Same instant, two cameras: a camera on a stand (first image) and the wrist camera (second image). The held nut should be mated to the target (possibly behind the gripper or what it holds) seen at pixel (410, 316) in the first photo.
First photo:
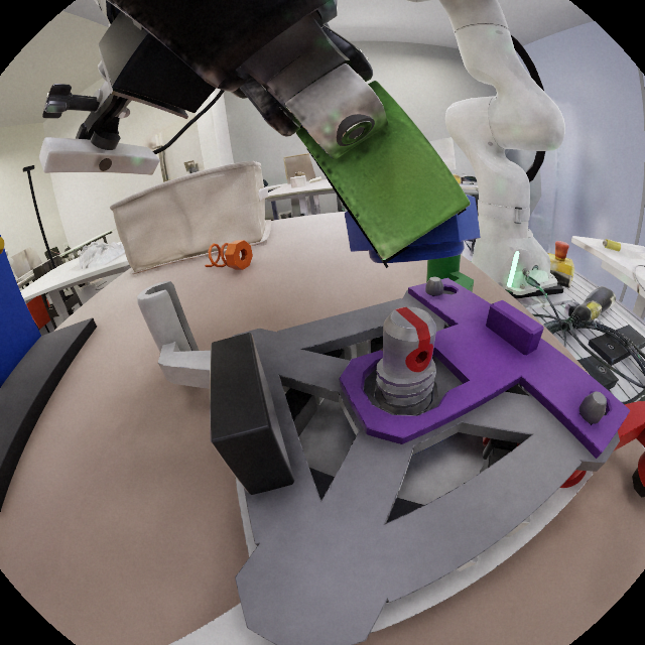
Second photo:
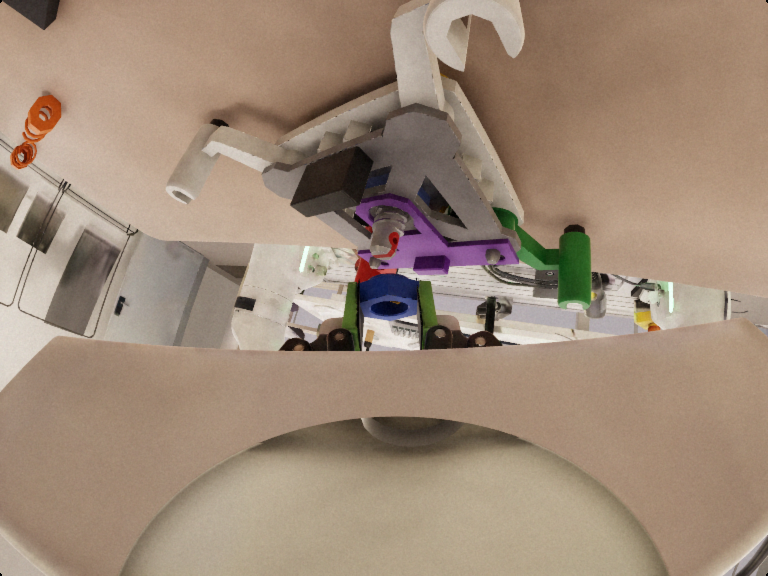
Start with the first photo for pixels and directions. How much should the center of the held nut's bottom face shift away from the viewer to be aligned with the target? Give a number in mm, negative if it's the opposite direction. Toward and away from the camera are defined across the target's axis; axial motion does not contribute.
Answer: -8.1
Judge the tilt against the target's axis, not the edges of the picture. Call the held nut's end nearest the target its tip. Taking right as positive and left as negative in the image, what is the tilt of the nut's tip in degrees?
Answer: 8°
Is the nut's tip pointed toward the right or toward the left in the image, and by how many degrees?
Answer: Toward the right, 8°
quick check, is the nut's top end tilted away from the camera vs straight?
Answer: yes
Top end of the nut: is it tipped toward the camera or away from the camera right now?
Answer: away
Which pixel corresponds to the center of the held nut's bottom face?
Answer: [417, 257]
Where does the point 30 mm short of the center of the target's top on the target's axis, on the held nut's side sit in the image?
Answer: [412, 212]
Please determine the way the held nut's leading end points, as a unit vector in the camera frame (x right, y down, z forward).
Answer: [0.17, 0.95, 0.26]
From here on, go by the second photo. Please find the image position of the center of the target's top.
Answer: [381, 256]
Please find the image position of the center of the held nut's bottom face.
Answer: [388, 283]
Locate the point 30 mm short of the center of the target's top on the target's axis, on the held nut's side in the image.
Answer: [368, 303]
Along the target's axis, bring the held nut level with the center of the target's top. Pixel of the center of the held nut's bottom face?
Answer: [394, 259]
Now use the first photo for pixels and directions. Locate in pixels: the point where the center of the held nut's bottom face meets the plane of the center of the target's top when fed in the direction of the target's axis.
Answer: [415, 303]
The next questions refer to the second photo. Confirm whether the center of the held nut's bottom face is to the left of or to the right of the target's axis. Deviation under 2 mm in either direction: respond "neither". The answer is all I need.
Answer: Right
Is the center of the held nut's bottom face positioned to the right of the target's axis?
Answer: Yes
